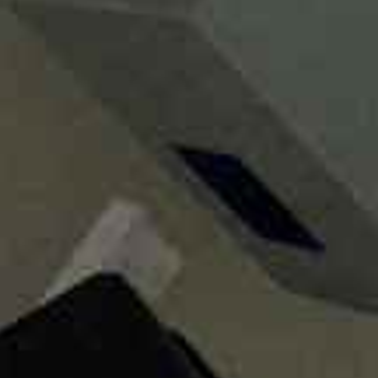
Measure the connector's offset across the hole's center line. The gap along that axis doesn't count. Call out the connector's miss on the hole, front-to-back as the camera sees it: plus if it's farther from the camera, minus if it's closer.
+8.7 mm
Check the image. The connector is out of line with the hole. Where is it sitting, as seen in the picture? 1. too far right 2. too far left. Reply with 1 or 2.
2
